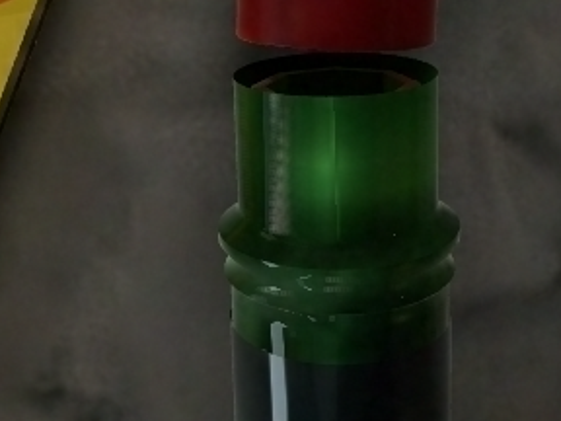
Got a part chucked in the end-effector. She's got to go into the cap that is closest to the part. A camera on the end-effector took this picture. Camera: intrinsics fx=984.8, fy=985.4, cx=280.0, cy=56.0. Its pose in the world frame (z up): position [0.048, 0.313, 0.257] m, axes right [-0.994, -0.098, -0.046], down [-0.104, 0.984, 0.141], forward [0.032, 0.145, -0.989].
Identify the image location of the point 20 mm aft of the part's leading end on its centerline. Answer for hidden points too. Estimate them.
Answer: [338, 244]
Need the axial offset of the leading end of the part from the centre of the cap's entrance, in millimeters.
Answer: 2.7
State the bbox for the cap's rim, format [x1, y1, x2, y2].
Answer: [240, 26, 432, 51]
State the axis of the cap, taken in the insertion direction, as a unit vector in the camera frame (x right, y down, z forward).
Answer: [0.03, -0.99, -0.14]
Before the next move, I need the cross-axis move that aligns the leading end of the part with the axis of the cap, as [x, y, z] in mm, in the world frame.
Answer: [-0.1, 0.0, -9.0]
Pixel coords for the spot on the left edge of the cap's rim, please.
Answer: [239, 34]
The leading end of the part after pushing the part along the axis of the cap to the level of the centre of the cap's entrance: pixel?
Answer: [335, 47]
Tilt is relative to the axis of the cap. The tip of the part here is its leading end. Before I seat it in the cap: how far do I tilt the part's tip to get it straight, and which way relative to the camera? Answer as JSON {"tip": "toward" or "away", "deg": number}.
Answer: {"tip": "away", "deg": 4}
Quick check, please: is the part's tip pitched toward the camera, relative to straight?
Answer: Yes
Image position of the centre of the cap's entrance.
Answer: [335, 37]
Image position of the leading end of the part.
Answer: [335, 72]
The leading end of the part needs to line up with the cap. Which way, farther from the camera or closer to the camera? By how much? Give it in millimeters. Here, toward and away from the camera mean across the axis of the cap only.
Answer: 9.0 mm farther
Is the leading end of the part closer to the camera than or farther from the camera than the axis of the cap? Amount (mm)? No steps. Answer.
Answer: 9.0 mm closer
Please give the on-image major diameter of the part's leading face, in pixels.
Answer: 204
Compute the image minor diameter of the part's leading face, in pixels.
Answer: 44
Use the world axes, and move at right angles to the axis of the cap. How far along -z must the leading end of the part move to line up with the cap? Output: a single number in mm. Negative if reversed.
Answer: +9.0
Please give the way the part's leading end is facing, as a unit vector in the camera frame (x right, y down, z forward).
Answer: [-0.03, -0.98, -0.20]
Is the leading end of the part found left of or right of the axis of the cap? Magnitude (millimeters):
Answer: 0.1 mm right
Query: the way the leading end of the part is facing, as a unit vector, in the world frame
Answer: [0.13, -0.99, 0.06]
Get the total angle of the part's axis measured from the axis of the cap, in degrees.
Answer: 5
